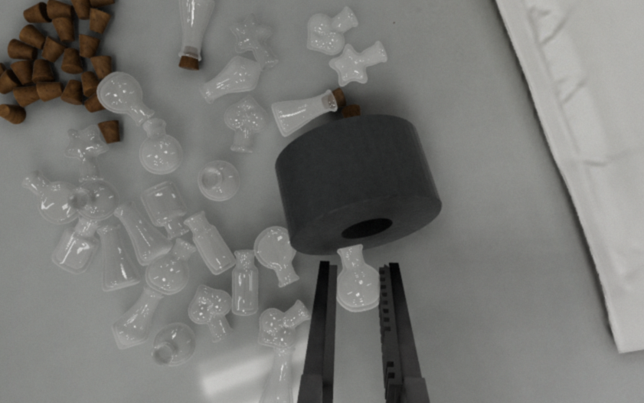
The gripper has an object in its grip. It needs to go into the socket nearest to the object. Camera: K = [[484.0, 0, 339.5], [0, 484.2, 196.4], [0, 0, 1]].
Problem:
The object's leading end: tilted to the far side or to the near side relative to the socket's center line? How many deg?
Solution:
near side, 14.6°
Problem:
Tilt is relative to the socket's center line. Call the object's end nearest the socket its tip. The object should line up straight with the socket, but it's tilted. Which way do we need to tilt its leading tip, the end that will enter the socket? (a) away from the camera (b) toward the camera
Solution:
a
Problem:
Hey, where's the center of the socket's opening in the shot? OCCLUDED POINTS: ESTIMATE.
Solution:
(367, 228)
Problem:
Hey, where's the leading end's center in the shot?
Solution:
(349, 246)
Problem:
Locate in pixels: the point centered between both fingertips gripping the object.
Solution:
(358, 276)
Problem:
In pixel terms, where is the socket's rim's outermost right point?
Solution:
(393, 222)
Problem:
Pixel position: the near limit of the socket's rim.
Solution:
(365, 220)
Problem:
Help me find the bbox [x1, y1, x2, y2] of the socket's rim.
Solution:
[341, 218, 392, 238]
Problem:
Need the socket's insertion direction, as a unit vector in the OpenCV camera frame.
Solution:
[-0.23, -0.90, 0.37]
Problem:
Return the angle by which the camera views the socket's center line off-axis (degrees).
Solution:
72.8°
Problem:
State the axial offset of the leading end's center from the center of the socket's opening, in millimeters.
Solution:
4.4 mm
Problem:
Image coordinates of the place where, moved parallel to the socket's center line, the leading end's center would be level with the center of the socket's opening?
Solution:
(346, 235)
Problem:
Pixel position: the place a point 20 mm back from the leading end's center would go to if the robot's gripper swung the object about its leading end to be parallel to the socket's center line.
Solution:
(362, 298)
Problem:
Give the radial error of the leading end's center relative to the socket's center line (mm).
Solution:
8.3 mm
